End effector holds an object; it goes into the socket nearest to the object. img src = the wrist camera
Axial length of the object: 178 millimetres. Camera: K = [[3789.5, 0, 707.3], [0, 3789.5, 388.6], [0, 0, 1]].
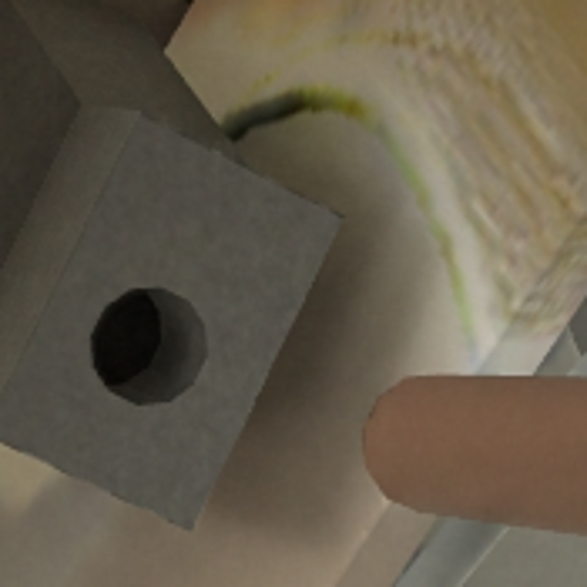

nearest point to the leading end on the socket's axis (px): [445, 454]
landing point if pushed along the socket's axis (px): [135, 337]
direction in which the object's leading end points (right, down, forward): [-0.36, -0.01, 0.93]
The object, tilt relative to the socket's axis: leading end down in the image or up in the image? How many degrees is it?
5 degrees down
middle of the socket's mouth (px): [149, 346]
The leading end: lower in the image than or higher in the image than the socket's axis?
higher
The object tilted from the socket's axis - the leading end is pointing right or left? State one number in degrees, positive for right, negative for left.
1
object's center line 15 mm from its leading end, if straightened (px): [499, 468]
